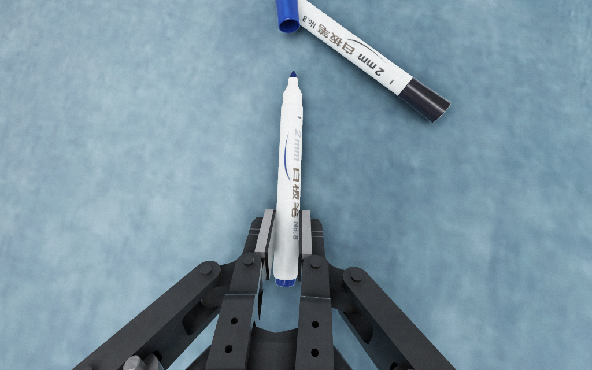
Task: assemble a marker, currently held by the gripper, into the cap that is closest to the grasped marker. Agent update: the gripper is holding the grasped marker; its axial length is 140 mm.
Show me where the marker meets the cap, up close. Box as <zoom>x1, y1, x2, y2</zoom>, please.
<zoom>220, 0, 370, 150</zoom>
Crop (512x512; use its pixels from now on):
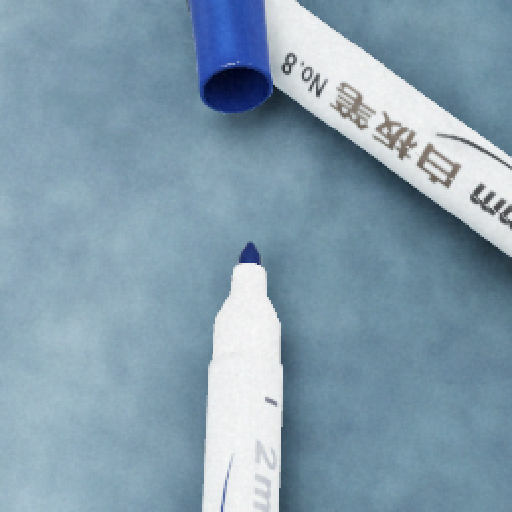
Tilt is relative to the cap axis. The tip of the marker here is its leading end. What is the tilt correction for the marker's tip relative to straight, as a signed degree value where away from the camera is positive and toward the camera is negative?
-8°
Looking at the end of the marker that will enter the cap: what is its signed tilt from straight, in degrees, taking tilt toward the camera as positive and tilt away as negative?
-8°
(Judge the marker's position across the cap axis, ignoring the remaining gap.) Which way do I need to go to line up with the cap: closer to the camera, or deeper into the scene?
Closer to the camera.
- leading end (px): (250, 244)
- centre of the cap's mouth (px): (236, 90)
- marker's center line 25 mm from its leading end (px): (246, 362)
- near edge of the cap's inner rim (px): (233, 67)
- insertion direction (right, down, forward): [-0.10, -0.99, 0.00]
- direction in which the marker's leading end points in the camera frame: [0.03, -0.99, 0.13]
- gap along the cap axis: 29 mm
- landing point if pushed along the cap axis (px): (235, 100)
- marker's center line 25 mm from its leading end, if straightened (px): (263, 368)
